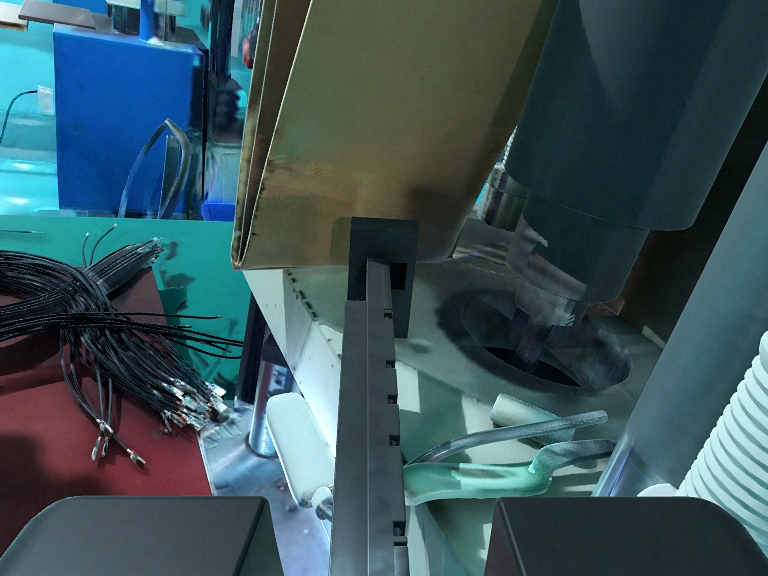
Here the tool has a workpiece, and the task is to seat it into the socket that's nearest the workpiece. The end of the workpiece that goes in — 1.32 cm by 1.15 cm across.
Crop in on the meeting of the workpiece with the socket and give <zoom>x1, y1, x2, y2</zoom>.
<zoom>320, 200, 440, 320</zoom>
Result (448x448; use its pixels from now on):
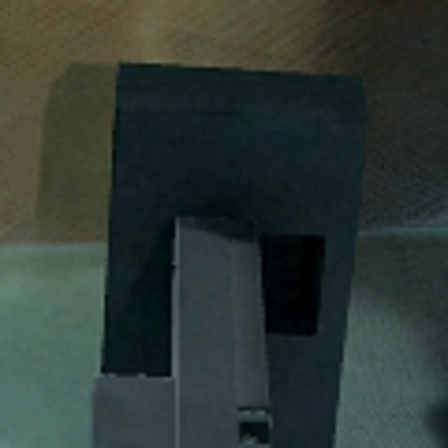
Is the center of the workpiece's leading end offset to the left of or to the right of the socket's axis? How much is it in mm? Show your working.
Leading end at (214, 257), socket at (271, 284)
Gap along the axis ≈ 4.7 mm
Pushed straight in, it lands at (214, 243)
Its miss has a component of 55.6 px to the left
Scale that way ≈ 6.9 px/mm
Offset = 55.6 / 6.9 = 8.1 mm
Final answer: left, 8.1 mm
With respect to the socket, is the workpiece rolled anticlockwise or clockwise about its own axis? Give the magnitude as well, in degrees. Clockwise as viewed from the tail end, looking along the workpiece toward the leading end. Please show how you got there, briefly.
Across its leading end, its midline runs from (174, 256) to (254, 258)
Matched to the socket, that would run from (174, 255) to (254, 259)
So it's rolled about 1° anticlockwise
Final answer: anticlockwise, 1°
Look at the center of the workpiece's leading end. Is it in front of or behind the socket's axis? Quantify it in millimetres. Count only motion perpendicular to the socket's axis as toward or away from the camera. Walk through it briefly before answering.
Leading end at (214, 257), socket at (271, 284)
Gap along the axis ≈ 4.7 mm
Pushed straight in, it lands at (214, 243)
Its miss has a component of 43.6 px toward the viewer
Scale that way ≈ 6.22 px/mm
Offset = 43.6 / 6.22 = 7.0 mm
Final answer: in front, 7.0 mm
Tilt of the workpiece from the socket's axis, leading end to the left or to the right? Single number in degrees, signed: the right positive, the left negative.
0
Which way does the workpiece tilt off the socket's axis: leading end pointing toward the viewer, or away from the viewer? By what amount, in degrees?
toward, 4°
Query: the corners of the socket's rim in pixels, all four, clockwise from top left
(226, 230), (326, 236), (316, 336), (218, 330)
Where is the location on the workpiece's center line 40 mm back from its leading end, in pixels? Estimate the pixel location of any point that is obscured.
(219, 411)
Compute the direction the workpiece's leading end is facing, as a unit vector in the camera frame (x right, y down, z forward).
[-0.02, -0.52, 0.86]
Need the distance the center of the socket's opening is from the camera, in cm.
32.5 cm
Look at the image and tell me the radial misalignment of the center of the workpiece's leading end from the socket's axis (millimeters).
10.7 mm
